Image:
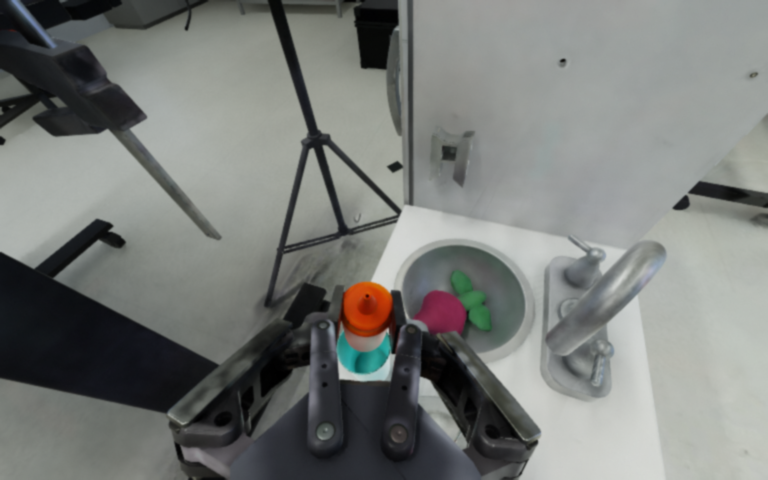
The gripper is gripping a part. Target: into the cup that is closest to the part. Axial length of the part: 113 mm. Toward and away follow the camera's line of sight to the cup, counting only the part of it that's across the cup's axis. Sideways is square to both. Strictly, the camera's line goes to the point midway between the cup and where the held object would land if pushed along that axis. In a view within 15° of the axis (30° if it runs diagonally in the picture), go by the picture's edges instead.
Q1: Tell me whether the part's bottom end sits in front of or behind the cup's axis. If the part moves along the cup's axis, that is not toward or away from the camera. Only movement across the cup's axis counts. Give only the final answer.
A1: behind

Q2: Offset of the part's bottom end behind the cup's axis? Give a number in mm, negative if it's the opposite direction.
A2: 9

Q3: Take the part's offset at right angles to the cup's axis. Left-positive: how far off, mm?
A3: -5 mm

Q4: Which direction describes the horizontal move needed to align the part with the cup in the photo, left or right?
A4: Left

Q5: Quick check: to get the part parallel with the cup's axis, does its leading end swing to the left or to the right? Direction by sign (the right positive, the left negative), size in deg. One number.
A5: 4

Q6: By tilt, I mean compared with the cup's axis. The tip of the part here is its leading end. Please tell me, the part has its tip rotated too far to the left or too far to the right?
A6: Too far to the left.

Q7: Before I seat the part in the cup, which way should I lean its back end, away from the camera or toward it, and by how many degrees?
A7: Away from the camera, by 14 degrees.

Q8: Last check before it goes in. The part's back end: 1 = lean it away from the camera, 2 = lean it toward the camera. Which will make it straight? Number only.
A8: 1

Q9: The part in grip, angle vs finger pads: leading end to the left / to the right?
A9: right
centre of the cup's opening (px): (363, 345)
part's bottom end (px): (365, 331)
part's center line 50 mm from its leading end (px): (366, 319)
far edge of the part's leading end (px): (358, 312)
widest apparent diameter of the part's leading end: 41 px
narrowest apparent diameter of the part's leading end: 40 px
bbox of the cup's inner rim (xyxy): [337, 320, 389, 373]
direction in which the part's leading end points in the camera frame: [-0.07, 0.45, 0.89]
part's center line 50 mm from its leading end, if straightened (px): (356, 306)
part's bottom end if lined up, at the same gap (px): (362, 342)
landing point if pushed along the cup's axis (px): (365, 333)
